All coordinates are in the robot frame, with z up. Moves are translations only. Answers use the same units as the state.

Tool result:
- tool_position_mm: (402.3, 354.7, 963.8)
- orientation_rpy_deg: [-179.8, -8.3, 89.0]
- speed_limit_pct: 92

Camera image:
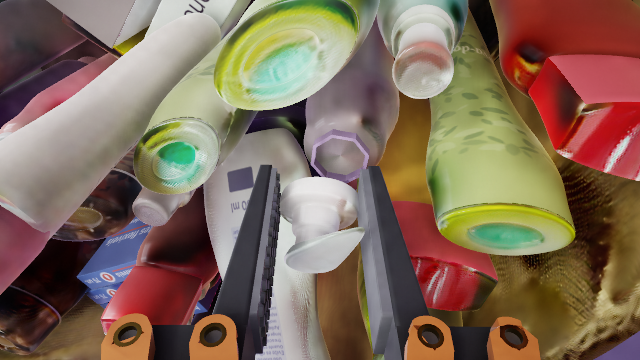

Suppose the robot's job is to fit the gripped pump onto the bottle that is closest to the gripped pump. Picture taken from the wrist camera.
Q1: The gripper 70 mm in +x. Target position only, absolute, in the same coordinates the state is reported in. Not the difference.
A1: (472.3, 354.7, 963.8)
